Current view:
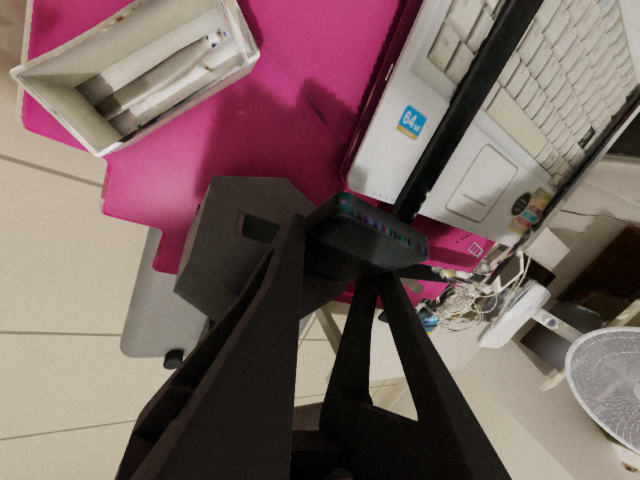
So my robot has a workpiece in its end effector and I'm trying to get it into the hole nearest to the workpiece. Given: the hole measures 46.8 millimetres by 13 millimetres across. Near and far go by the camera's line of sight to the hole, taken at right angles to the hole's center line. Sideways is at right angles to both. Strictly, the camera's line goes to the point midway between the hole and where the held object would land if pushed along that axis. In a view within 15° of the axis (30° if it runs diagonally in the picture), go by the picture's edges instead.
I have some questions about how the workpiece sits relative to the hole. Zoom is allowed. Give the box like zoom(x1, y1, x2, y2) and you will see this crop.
zoom(200, 150, 420, 370)
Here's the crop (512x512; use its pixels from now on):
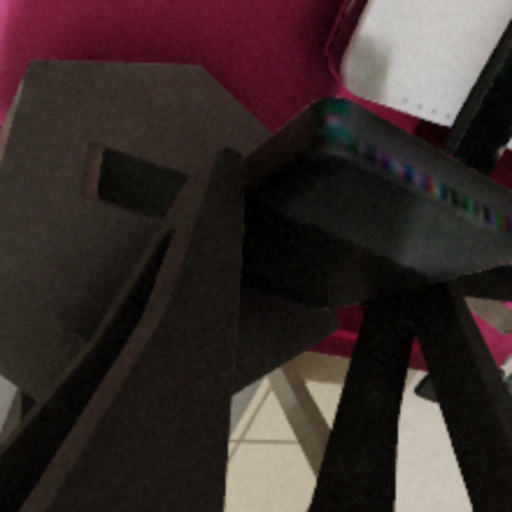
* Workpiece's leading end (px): (252, 269)
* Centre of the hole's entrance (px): (198, 203)
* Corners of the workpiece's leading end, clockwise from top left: (171, 221), (326, 276), (323, 312), (161, 261)
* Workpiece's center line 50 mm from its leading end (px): (423, 190)
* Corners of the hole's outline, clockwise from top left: (103, 148), (276, 208), (279, 251), (95, 197)
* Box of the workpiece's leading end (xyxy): [161, 221, 326, 312]
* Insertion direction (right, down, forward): [-0.60, 0.46, 0.65]
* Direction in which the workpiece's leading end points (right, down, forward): [-0.54, 0.32, 0.78]
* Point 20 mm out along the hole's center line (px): (245, 158)
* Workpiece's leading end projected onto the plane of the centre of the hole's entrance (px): (239, 278)
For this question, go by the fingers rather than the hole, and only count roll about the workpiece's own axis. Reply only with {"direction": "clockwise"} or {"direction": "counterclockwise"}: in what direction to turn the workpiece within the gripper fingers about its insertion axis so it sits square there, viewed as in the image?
{"direction": "clockwise"}
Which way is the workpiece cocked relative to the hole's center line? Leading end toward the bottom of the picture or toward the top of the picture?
Up
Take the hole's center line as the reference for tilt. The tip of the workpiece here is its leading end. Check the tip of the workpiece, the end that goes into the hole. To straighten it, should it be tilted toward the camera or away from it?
Toward the camera
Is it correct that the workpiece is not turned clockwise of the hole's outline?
No
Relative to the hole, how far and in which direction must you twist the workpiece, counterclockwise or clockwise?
Twist it 6° counterclockwise.
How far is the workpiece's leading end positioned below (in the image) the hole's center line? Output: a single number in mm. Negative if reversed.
19
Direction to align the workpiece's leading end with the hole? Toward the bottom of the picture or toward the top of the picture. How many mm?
Up, 19 mm
